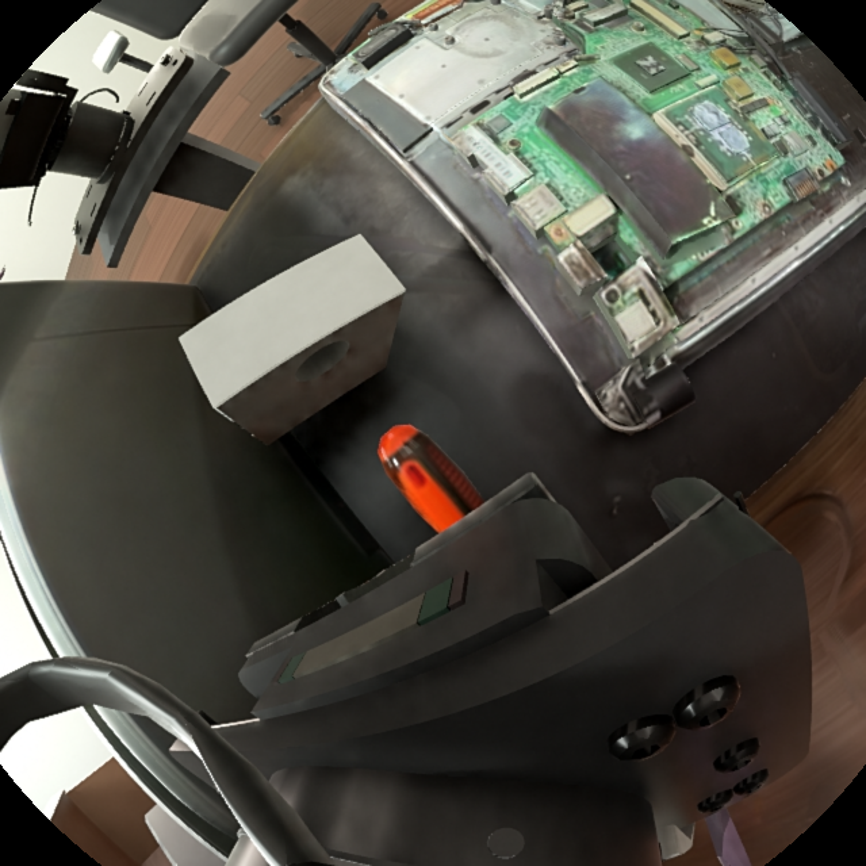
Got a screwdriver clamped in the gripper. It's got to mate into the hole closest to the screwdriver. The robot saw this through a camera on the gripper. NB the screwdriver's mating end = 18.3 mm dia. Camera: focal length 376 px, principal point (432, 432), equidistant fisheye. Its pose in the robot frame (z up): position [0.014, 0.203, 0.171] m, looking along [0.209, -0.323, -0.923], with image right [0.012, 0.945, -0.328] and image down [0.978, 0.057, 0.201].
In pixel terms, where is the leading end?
(387, 431)
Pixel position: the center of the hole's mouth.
(322, 361)
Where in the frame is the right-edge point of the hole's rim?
(349, 343)
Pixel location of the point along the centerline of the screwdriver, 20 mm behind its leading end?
(429, 480)
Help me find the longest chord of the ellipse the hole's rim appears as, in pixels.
64 px
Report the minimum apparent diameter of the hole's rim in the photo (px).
22 px
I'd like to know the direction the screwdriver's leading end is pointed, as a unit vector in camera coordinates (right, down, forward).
[-0.65, -0.76, -0.09]
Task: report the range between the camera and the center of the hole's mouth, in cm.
11.9 cm
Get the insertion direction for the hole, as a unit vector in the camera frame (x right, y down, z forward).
[-0.59, -0.81, 0.03]
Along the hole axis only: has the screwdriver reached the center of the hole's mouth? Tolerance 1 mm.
no
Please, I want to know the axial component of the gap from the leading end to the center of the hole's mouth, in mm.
29 mm
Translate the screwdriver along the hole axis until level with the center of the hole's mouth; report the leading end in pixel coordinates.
(335, 357)
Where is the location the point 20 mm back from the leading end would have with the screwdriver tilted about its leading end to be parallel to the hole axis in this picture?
(425, 484)
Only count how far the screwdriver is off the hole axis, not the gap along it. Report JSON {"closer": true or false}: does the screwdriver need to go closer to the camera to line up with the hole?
{"closer": true}
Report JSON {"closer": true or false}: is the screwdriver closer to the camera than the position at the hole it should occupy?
{"closer": false}
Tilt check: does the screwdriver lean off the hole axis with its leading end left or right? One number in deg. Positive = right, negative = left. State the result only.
-5
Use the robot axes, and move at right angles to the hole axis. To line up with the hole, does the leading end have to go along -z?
no
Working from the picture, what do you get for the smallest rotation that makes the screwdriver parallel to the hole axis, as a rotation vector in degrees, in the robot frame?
[5, -6, -2]
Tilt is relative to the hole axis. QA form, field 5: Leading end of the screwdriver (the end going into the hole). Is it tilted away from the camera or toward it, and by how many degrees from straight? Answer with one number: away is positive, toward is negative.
-6°
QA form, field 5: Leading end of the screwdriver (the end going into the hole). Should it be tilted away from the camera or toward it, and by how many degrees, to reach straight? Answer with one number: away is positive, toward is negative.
6°
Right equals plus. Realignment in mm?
-4 mm
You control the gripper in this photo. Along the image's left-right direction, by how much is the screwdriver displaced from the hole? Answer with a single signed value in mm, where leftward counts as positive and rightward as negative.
-4 mm
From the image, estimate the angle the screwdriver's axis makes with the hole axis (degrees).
8°
